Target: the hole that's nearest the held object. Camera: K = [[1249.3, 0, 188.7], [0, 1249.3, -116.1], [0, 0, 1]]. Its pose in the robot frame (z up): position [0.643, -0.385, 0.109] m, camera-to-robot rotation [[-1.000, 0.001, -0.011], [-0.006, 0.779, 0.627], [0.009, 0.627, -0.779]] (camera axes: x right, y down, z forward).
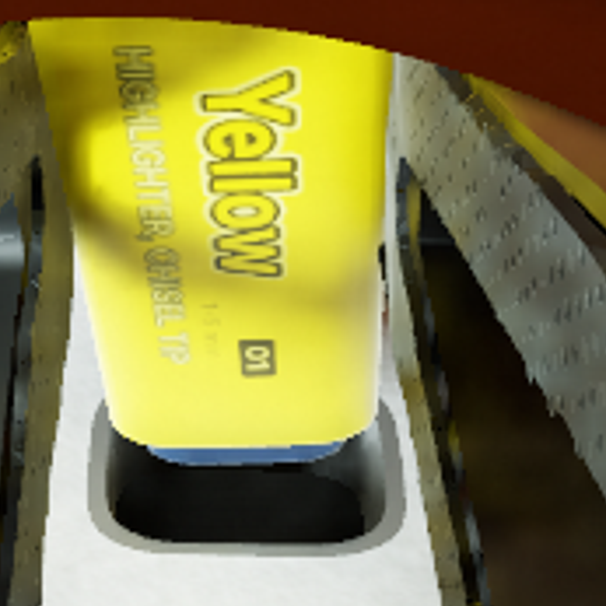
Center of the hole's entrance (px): [245, 461]
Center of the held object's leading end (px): [245, 420]
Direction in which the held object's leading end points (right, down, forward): [0.07, 0.78, 0.62]
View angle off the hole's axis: 26 degrees
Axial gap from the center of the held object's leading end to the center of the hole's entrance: 1.7 mm
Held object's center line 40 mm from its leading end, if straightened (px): [264, 143]
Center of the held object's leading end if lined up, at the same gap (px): [246, 452]
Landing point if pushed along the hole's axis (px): [245, 429]

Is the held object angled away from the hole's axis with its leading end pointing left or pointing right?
Right

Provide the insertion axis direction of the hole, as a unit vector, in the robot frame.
[0.00, 1.00, 0.00]

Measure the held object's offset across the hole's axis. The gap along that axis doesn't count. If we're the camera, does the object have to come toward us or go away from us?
toward us

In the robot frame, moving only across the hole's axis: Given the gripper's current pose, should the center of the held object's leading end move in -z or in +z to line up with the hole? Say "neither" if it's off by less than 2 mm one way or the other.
+z

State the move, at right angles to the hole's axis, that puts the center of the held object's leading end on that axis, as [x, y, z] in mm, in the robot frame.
[0.1, 0.0, 3.1]

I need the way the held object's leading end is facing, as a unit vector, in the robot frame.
[-0.08, 1.00, 0.01]
